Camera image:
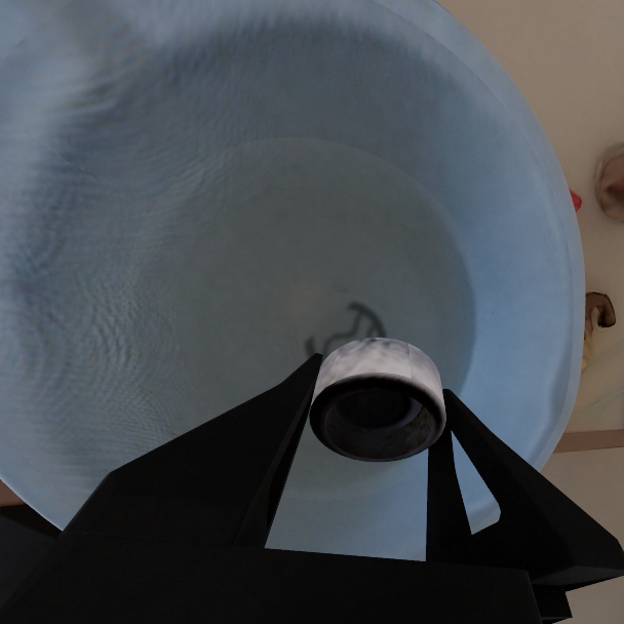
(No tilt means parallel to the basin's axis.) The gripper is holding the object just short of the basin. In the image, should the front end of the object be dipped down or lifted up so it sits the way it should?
down
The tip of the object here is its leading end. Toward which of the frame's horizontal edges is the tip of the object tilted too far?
Toward the top edge
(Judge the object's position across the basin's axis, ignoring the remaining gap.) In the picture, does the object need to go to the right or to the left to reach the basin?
It needs to go to the left.
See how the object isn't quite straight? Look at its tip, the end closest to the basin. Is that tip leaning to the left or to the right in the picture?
Right
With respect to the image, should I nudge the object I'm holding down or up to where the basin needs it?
up
